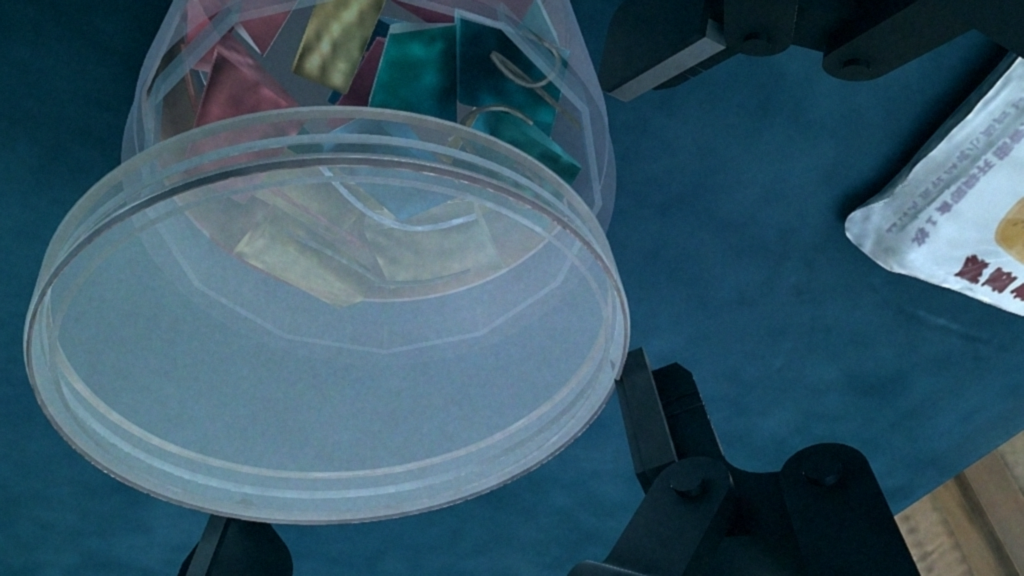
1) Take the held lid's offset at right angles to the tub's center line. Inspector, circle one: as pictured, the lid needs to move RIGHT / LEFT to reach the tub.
Right
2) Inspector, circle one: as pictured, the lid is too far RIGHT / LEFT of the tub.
Left
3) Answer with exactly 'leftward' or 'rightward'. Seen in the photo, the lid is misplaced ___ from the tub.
leftward
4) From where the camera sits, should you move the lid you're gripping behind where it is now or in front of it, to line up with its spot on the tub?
In front
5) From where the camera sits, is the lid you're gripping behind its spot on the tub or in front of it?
Behind
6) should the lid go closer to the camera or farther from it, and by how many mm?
closer to the camera, 5.8 mm
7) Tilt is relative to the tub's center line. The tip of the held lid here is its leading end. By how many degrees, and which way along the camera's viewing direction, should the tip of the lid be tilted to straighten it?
3° away from the camera
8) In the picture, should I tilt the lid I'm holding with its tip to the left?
No
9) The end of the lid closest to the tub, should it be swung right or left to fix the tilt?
It should be swung right.
